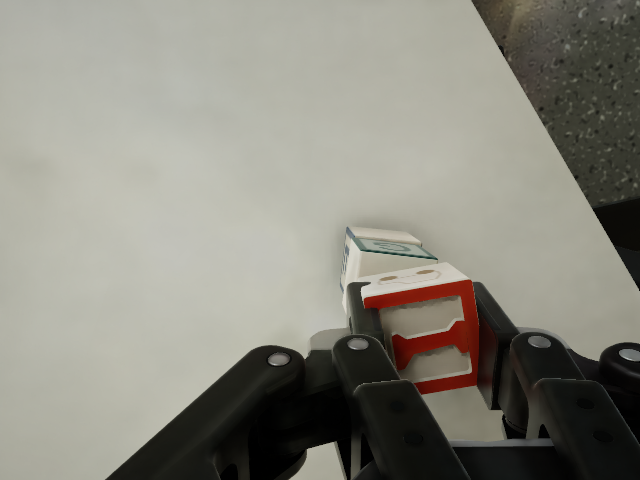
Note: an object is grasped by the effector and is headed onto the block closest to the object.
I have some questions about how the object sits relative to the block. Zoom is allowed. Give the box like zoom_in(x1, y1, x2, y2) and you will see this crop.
zoom_in(290, 170, 500, 380)
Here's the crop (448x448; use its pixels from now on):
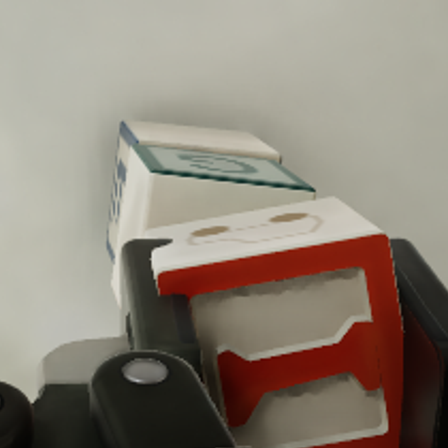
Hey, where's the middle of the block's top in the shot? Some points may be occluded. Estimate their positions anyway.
(222, 262)
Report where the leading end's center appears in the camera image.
(255, 306)
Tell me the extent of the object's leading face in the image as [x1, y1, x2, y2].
[142, 194, 366, 415]
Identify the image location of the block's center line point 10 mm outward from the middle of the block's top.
(234, 278)
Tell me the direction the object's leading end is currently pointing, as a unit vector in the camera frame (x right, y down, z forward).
[0.01, -0.12, 0.99]
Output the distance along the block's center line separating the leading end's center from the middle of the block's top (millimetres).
26.9 mm
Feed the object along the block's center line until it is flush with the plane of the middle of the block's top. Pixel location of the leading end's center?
(221, 260)
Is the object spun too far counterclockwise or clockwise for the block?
Counterclockwise
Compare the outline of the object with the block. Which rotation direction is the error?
Counterclockwise
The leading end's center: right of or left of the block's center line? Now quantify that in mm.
Left, 0.3 mm
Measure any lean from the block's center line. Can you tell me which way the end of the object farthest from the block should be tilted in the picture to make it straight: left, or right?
Right
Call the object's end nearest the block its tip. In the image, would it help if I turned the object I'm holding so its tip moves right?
No
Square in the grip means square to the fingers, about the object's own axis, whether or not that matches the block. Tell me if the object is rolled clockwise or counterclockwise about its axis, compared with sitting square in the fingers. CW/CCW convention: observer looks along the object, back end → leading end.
Counterclockwise
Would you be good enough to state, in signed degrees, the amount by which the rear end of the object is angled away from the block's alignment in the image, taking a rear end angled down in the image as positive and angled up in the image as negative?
-3°
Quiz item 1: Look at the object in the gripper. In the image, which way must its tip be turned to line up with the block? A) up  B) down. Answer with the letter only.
A
